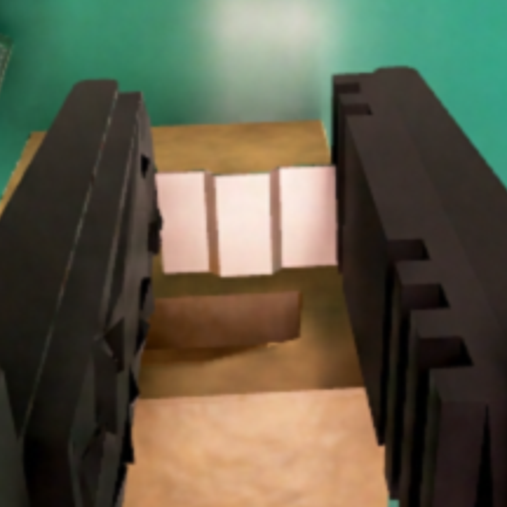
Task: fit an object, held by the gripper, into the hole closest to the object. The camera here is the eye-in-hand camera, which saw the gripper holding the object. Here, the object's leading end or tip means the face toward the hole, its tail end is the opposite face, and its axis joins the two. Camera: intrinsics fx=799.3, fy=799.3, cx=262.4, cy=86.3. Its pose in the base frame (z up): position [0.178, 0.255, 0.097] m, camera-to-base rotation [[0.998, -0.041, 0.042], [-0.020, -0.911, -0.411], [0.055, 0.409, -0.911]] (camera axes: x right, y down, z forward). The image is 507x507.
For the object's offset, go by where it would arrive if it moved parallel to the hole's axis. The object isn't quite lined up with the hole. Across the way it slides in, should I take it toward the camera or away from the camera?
toward
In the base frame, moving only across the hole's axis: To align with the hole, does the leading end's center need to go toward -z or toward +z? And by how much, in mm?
+z, 3.0 mm
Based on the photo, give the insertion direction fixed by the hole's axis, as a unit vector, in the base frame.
[0.00, -1.00, 0.00]
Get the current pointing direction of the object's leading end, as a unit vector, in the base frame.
[0.00, -1.00, 0.03]
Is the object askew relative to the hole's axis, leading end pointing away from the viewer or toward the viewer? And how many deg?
Toward, 2 degrees
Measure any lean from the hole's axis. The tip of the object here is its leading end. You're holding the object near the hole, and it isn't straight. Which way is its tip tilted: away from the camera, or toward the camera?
toward
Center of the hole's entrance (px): (179, 329)
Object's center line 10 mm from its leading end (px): (250, 168)
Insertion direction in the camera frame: [0.02, 0.91, 0.41]
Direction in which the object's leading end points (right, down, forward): [0.03, 0.92, 0.38]
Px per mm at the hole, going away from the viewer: 7.6
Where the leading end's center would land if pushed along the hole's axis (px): (254, 302)
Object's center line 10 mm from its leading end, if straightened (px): (250, 169)
